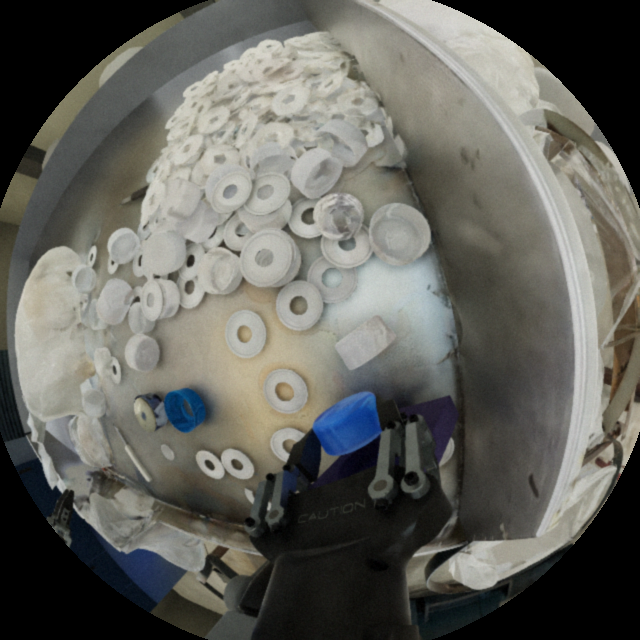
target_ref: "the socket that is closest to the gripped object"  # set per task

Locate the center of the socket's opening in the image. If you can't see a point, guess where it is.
(371, 460)
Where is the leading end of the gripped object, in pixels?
(356, 433)
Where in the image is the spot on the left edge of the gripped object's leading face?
(325, 450)
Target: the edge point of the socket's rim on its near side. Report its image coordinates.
(383, 478)
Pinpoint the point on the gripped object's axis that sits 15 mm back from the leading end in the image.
(347, 418)
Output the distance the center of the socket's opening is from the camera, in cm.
18.8 cm
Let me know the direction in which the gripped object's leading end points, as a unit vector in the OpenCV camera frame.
[0.50, 0.86, -0.11]
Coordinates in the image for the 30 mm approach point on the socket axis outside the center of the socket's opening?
(352, 430)
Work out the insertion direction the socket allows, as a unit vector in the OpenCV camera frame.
[0.51, 0.85, -0.10]
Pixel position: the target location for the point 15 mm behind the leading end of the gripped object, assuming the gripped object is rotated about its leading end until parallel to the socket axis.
(347, 419)
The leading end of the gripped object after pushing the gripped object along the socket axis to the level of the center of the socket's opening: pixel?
(367, 450)
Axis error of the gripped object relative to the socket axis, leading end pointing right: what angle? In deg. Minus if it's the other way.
-1
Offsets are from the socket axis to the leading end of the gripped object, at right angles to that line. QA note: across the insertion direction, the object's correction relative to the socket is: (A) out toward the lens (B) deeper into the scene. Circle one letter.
A
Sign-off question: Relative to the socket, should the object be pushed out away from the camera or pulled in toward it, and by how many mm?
In toward the camera, 19.1 mm
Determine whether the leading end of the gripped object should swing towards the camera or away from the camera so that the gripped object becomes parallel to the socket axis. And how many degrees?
0 degrees
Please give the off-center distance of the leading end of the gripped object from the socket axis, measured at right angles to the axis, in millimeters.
19.2
